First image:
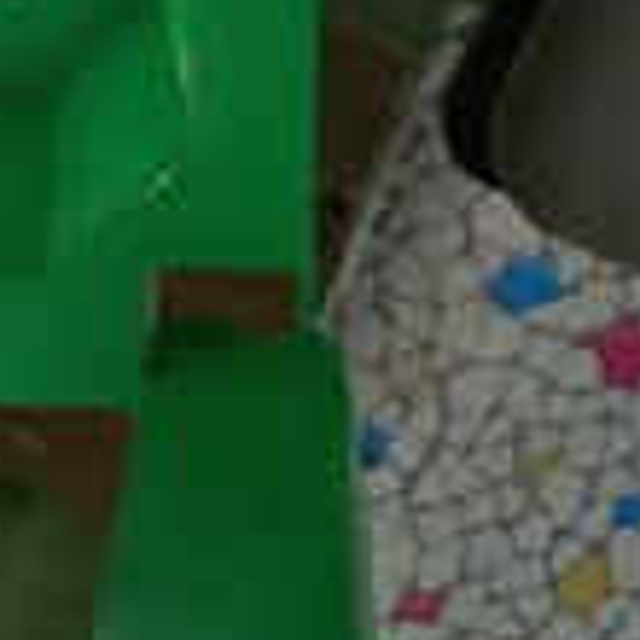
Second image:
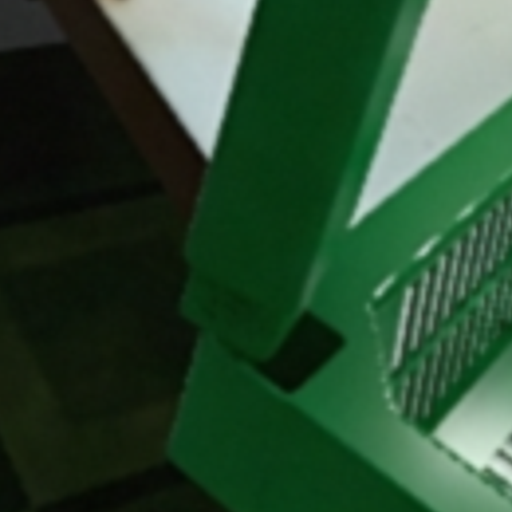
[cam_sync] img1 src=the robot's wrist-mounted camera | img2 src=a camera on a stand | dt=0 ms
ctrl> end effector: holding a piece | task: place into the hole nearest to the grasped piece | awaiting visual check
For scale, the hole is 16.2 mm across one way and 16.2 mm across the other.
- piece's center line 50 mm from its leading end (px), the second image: [330, 38]
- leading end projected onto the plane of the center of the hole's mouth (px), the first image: [262, 394]
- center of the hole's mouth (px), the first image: [221, 345]
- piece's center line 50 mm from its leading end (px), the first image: [251, 626]
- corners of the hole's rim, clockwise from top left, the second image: [207, 332], [269, 283], [349, 341], [289, 397]
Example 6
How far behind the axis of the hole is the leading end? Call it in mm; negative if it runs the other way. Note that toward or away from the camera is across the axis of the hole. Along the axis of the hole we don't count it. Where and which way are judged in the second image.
-1.7
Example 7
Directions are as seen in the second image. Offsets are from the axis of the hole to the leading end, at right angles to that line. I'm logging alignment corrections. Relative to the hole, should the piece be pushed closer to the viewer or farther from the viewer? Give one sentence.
It should be pushed farther from the viewer.
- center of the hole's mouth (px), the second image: [279, 337]
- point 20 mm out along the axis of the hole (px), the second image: [311, 238]
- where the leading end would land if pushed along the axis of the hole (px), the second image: [236, 331]
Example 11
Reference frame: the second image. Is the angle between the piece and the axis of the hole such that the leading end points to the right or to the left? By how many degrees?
left, 0.4 degrees
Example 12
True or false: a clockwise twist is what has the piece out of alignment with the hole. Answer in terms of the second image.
False
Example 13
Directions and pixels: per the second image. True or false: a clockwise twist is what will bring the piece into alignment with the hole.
True
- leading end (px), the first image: [261, 410]
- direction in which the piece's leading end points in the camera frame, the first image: [-0.03, -0.36, 0.93]
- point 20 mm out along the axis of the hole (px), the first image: [215, 415]
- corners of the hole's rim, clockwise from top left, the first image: [141, 267], [302, 271], [298, 421], [141, 417]
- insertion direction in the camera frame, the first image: [-0.03, -0.36, 0.93]
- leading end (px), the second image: [244, 308]
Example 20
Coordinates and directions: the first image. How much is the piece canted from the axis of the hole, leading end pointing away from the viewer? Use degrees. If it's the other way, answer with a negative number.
+0.4
